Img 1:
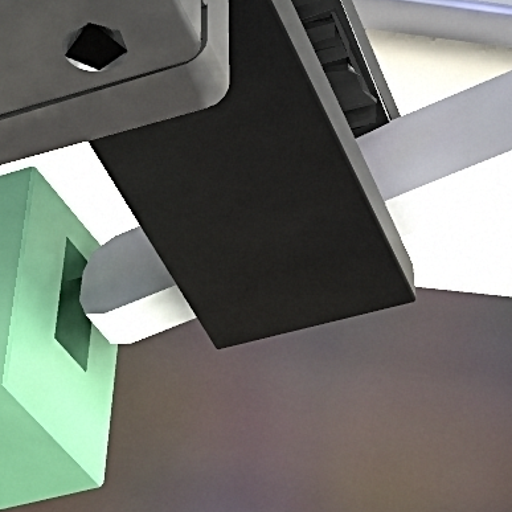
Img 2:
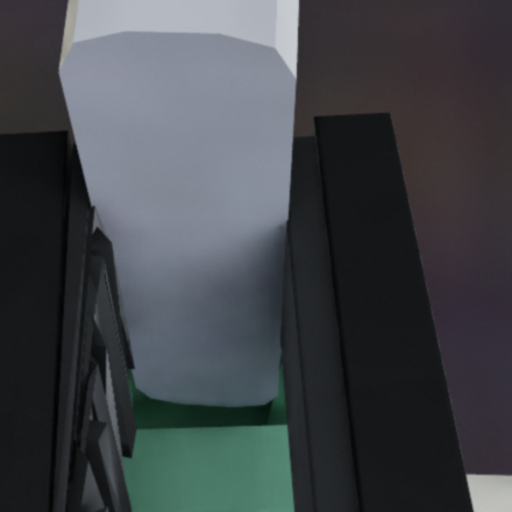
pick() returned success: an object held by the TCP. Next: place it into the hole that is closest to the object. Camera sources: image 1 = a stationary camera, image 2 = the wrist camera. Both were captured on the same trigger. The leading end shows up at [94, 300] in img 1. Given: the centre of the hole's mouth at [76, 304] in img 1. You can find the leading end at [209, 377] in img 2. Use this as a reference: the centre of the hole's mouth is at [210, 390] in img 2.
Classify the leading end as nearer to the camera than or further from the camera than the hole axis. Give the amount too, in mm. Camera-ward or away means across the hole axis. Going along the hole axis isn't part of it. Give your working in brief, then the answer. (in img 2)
Img 2: leading end at [209, 377], hole at [210, 390]
Img 1: leading end at [94, 300], hole at [76, 304]
Let g be the gap along the axis, d the offset away from img 2's camera, and s the offset to the right in img 2
s ≈ -0.3 mm
In img 2 it looks 1.4 mm out along the axis: 0.4 g + 0.92 d = 1.4
In img 1 it looks 2.6 mm out along the axis: 0.9 g + 0.27 d - 0.35 s = 2.6
Solving: g = 2.7 mm, d = 0.4 mm
Answer: Further, 0.4 mm
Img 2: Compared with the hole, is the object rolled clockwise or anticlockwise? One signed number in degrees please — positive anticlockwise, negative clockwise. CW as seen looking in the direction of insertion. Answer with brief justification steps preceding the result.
Across its leading end, its midline runs from [153, 374] to [265, 380]
Matched to the hole, that would run from [153, 381] to [265, 374]
So it's rolled about 7° clockwise
Answer: -7
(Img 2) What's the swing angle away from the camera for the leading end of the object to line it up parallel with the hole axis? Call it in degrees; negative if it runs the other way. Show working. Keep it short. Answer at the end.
If it were straight, the object would be seen about 24° from end-on
It's seen about 19° from end-on
Its back end leans 24 - 19 = 5° nearer to the camera, so its leading end points further from the camera
Answer: -5
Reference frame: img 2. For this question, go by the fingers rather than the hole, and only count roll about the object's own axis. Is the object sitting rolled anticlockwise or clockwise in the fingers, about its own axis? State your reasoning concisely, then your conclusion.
Across its leading end, its midline runs from [153, 374] to [265, 380]
Square in the fingers, that would run from [153, 379] to [265, 375]
So it's rolled about 6° clockwise
Answer: Clockwise
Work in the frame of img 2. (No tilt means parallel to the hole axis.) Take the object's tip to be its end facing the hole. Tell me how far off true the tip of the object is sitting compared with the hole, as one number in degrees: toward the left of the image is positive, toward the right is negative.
-4°
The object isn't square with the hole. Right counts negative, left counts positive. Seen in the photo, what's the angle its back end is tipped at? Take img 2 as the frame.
4°
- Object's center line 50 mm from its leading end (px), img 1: [400, 176]
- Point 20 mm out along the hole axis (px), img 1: [198, 271]
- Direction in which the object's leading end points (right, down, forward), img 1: [-0.85, 0.31, 0.42]
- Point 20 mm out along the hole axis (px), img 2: [219, 314]
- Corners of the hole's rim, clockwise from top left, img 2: [131, 356], [284, 352], [291, 424], [133, 429]
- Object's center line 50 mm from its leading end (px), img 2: [191, 173]
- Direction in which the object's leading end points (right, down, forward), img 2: [0.08, 0.47, 0.88]
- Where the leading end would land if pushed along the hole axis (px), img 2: [208, 386]
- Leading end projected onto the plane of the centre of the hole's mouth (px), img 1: [78, 305]
